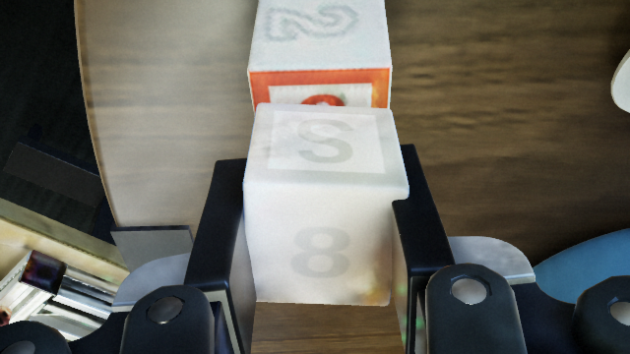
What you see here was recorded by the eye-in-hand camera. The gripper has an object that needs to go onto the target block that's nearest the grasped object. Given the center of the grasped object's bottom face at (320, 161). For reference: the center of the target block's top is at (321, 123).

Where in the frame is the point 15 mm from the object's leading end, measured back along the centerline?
(321, 200)
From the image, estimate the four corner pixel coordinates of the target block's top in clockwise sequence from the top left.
(245, 70), (393, 65), (386, 168), (261, 171)
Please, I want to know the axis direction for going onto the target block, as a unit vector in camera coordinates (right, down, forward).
[0.00, -0.74, 0.68]
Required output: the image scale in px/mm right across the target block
4.5
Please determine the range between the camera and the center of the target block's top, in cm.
12.7 cm
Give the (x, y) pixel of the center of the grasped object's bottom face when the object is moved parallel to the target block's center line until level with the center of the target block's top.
(320, 147)
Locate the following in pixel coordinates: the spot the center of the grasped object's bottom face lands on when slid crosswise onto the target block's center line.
(321, 137)
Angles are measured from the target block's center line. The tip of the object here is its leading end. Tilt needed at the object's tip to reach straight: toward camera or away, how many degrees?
Toward, 14°
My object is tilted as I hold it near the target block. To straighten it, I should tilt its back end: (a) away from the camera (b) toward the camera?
a
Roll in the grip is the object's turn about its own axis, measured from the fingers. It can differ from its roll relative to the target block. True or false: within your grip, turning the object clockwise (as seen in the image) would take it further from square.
True
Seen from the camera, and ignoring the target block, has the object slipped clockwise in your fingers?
Yes
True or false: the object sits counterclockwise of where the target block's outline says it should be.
False.
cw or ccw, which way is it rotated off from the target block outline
cw
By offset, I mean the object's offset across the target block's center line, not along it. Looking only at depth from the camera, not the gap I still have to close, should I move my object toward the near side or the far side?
Toward the near side.
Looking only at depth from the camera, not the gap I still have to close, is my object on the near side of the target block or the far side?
It's on the far side.
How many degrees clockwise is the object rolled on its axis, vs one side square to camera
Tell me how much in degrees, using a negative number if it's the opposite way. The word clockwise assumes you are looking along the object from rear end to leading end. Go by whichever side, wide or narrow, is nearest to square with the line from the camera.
5
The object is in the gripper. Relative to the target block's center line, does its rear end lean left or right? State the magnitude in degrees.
0°
